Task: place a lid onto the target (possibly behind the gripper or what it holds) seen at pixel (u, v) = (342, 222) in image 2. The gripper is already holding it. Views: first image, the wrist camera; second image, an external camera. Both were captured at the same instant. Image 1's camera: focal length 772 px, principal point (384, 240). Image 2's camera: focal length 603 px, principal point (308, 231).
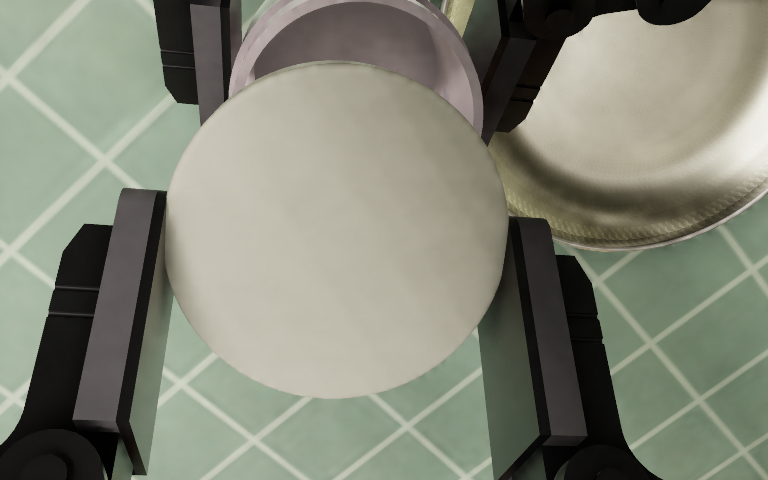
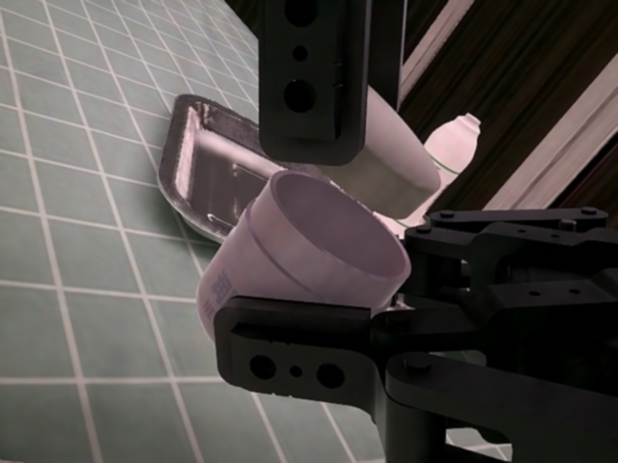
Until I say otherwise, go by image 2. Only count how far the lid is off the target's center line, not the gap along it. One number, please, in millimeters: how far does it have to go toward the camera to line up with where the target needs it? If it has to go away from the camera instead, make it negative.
+4 mm
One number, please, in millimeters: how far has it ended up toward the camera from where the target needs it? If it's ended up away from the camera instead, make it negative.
-4 mm
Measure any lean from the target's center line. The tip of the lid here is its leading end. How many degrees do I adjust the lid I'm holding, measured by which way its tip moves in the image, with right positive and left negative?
10°
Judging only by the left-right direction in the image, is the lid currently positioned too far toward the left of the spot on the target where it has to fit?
Yes
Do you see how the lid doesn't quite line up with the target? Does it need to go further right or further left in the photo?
It needs to go further right.
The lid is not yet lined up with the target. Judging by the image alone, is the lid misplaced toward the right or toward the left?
Toward the left
